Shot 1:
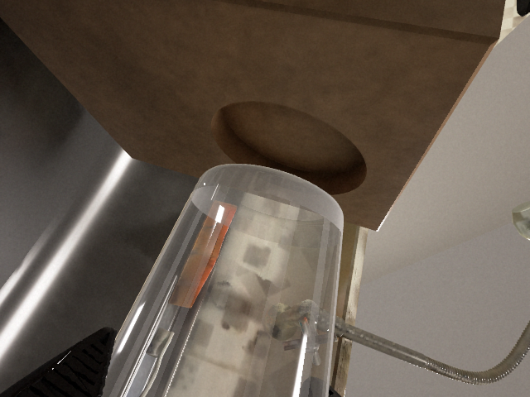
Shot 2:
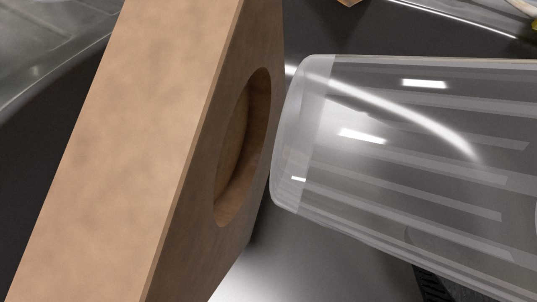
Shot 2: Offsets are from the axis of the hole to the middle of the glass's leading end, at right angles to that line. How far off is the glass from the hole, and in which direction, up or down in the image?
11.3 mm up
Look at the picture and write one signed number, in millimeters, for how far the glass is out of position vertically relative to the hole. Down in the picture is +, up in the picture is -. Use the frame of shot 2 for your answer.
-11.3 mm
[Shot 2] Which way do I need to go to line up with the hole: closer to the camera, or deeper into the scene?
Closer to the camera.
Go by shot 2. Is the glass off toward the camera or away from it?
away
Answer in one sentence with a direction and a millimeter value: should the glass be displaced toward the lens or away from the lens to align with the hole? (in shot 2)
It should be displaced 3.7 mm toward the lens.
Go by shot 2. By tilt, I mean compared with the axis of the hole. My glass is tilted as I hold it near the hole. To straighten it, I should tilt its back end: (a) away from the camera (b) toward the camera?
a
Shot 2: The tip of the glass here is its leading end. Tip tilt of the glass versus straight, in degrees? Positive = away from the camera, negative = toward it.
+4°
